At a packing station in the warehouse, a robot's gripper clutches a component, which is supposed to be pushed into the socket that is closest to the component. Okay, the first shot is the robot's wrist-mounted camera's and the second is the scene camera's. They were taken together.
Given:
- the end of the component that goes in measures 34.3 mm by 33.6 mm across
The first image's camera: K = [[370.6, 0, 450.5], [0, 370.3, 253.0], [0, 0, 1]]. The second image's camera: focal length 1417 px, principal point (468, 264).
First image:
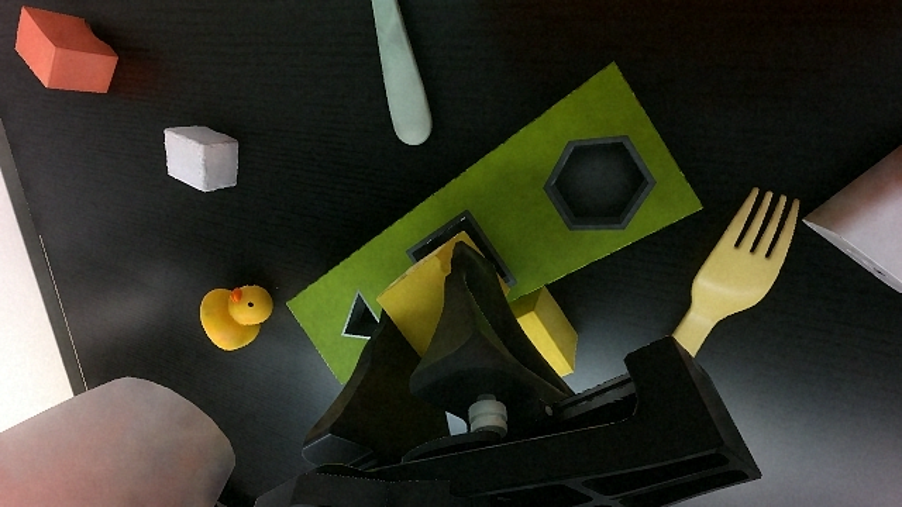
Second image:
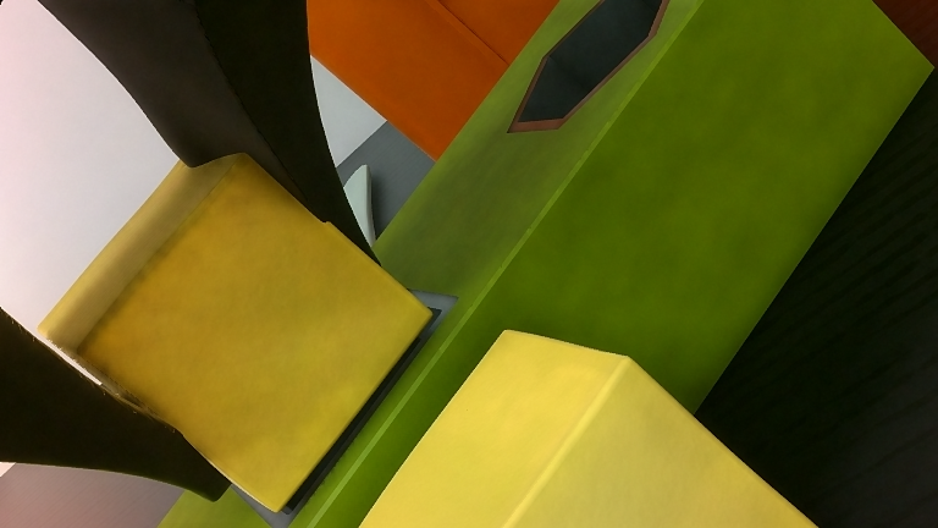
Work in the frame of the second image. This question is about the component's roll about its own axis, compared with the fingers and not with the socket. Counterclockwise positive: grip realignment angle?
+1.8°
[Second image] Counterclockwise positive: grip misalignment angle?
-1.8°
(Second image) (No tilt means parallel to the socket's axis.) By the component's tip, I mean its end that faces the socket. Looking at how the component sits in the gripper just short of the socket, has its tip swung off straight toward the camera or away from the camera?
Its tip has swung 3.7° away from the camera.
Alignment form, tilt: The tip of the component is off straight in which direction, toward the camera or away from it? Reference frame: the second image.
The tip is off straight by 3.7° away from the camera.
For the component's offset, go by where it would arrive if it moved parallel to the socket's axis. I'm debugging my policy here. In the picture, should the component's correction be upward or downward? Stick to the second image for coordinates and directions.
Upward
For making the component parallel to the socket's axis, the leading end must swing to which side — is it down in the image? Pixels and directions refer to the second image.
no
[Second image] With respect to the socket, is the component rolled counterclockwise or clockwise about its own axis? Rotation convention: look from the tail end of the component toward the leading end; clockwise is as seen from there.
counterclockwise
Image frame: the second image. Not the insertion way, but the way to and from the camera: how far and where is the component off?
4 mm too close to the camera
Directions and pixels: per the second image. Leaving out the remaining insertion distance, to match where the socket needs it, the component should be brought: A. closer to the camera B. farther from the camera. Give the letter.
B
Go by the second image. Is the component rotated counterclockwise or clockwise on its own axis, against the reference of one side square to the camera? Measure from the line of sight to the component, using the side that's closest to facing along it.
counterclockwise
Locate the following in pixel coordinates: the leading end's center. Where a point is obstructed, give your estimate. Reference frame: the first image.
(458, 277)
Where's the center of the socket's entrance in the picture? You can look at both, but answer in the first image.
(458, 266)
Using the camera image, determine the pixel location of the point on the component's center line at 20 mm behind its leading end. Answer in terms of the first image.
(444, 296)
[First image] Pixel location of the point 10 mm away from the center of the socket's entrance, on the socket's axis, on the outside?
(450, 273)
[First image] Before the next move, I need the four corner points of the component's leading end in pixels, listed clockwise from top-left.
(410, 267), (465, 228), (510, 289), (452, 322)
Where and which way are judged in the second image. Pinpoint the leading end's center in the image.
(317, 395)
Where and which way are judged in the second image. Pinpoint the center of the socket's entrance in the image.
(332, 394)
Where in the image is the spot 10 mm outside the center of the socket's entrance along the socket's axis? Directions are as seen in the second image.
(280, 354)
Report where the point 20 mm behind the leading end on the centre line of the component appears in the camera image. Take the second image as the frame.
(214, 308)
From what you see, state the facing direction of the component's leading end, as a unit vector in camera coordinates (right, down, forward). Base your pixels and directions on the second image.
[0.67, 0.64, 0.37]
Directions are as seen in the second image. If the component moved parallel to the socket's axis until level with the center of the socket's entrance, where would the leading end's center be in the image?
(333, 407)
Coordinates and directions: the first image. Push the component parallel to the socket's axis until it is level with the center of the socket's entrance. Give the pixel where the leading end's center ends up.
(460, 275)
